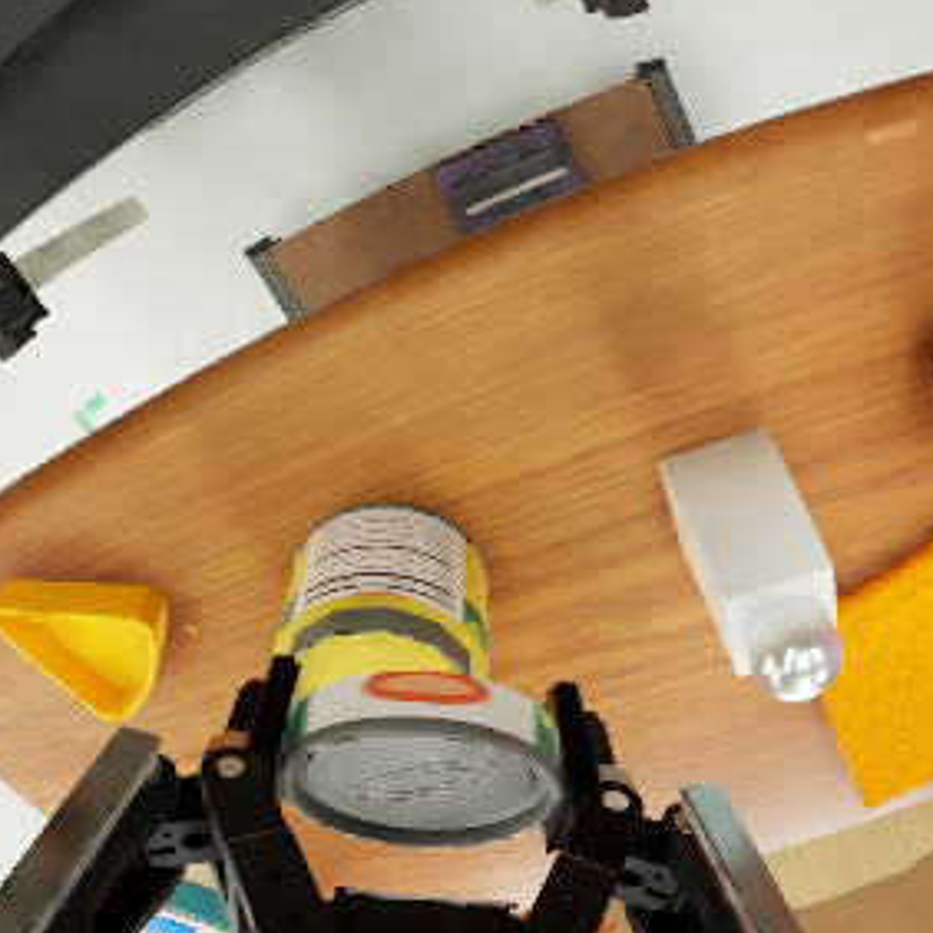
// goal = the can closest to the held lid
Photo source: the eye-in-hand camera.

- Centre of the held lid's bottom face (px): (422, 744)
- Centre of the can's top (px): (376, 698)
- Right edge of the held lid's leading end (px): (555, 754)
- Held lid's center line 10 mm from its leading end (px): (419, 783)
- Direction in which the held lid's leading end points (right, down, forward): [0.11, -0.75, 0.65]
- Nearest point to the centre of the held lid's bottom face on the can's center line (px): (365, 792)
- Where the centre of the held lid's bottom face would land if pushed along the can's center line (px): (428, 647)
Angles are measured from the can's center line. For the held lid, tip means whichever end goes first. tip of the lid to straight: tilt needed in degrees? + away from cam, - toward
+9.3°
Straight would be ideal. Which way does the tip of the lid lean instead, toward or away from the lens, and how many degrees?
Toward the lens, 9.3°
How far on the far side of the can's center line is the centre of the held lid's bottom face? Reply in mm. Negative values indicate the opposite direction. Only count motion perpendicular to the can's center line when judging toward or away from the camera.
-22.2
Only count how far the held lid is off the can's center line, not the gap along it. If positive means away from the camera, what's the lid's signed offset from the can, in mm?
-22.2 mm
